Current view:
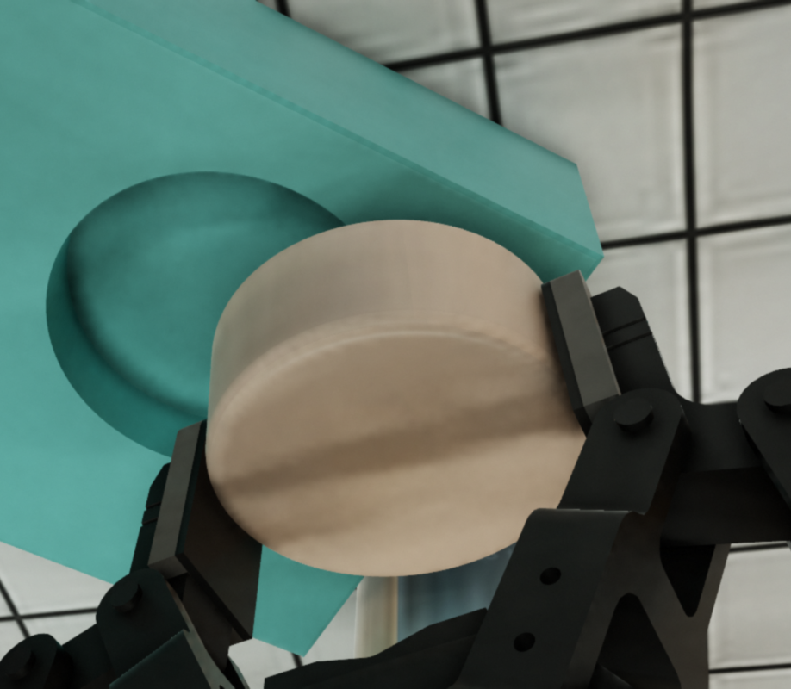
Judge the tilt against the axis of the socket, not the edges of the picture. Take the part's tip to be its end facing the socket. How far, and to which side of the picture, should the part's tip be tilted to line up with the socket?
6° to the right

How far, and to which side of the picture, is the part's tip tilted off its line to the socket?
6° to the left

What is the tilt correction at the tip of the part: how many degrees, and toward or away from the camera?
8° away from the camera

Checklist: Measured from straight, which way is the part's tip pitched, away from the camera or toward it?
The tip is pitched 8° toward the camera.

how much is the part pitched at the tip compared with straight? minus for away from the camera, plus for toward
+8°

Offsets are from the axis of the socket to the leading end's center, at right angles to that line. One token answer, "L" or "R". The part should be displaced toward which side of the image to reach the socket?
L

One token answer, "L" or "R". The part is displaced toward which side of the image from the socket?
R

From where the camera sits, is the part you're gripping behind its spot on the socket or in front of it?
In front
